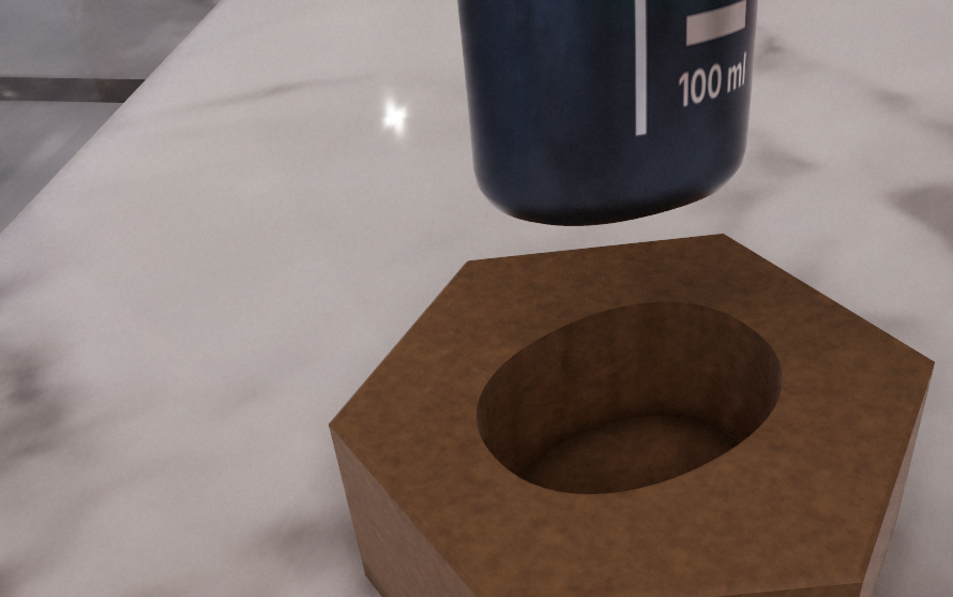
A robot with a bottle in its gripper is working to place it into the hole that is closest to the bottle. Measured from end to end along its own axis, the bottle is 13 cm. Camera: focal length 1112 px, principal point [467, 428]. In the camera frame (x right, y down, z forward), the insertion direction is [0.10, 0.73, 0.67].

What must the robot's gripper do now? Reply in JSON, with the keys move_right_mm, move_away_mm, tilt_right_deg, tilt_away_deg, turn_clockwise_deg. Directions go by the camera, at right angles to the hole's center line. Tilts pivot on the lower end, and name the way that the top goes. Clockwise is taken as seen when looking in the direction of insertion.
{"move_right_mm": 2.5, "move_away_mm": -18.4, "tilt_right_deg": -2, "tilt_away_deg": -10, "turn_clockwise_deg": 0}
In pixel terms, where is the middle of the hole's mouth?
[629, 389]
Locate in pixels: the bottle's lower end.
[609, 188]
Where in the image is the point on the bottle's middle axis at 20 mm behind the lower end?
[612, 34]
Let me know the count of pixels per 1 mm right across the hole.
7.5
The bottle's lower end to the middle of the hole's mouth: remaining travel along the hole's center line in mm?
20.0 mm
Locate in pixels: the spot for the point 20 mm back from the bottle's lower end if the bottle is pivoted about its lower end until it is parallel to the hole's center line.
[607, 44]
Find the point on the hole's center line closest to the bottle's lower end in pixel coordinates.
[629, 266]
